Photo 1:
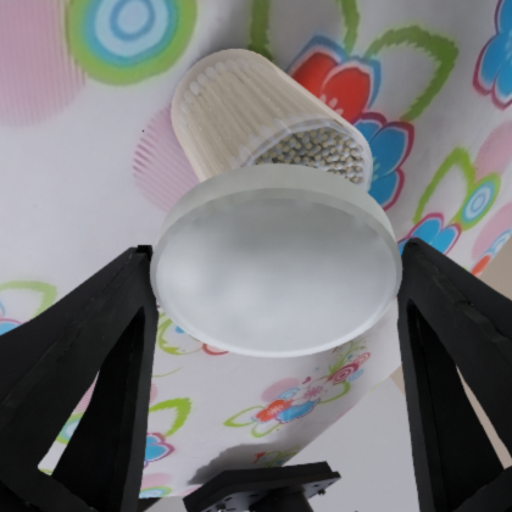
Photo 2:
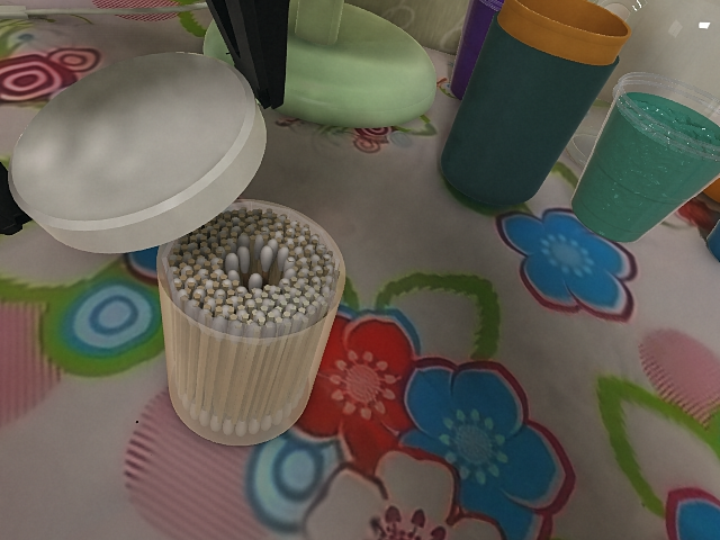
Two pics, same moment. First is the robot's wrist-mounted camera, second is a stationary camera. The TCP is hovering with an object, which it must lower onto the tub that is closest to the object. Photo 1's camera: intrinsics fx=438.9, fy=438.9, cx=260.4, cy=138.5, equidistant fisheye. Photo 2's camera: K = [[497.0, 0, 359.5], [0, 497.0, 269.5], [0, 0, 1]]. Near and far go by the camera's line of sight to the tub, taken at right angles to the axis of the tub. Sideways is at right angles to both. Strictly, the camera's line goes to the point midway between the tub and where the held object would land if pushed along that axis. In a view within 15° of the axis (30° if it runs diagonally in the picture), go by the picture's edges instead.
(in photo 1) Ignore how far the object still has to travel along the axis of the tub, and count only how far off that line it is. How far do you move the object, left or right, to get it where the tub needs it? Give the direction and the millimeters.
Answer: 17 mm right
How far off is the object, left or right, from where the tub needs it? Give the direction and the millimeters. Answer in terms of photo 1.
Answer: 17 mm left
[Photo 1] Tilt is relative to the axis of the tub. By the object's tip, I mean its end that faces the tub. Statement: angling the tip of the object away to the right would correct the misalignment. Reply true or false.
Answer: false
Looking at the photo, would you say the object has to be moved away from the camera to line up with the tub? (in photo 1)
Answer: Yes
